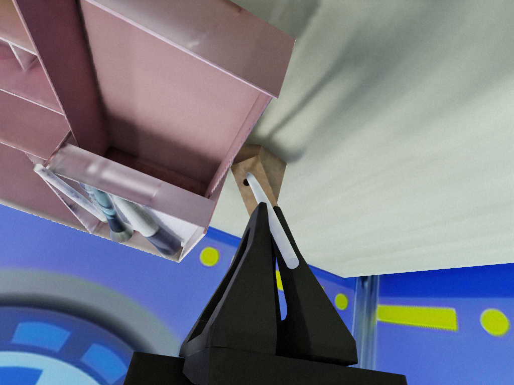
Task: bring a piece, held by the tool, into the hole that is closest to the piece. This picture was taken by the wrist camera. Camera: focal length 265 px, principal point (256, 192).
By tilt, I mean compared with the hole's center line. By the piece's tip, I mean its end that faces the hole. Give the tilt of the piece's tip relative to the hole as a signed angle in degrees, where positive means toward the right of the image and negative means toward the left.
-6.6°

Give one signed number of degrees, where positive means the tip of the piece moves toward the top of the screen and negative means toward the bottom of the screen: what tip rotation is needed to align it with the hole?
-17.2

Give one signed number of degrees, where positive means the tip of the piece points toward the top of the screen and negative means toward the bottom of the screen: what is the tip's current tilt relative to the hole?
17.2

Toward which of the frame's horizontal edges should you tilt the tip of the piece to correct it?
Toward the bottom edge

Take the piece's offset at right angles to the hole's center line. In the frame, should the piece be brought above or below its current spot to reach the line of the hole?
Below

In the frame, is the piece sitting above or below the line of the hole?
Above

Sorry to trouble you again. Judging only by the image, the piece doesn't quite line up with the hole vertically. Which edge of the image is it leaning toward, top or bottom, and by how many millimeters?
Top, 7.2 mm
